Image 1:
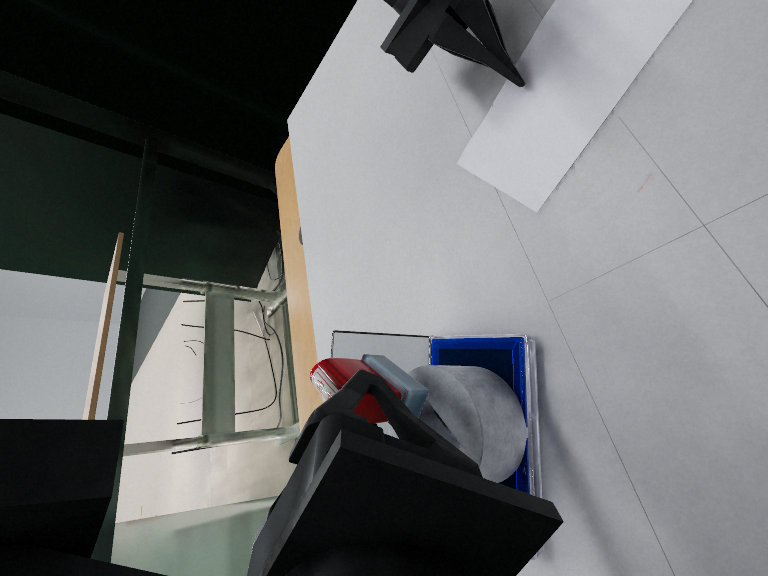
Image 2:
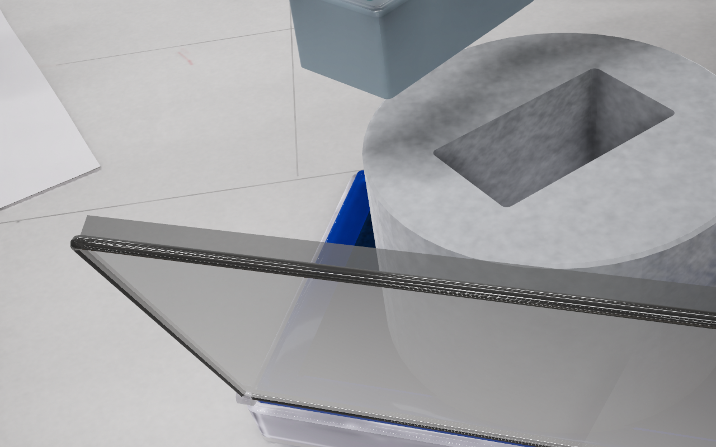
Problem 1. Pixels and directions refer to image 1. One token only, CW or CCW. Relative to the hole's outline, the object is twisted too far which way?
CCW
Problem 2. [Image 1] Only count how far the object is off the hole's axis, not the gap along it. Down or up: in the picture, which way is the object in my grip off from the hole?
up
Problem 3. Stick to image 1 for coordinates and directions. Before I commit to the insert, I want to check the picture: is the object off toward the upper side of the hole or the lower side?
It's off toward the upper side in the picture.
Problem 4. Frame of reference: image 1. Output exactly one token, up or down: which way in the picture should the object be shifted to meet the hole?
down
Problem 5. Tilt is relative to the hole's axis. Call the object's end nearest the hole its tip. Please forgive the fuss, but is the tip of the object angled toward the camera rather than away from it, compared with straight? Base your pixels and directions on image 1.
No
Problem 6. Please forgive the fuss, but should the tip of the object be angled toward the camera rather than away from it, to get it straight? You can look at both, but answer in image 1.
Yes
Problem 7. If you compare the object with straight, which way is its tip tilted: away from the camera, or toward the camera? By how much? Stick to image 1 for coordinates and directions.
Away from the camera, 3 degrees
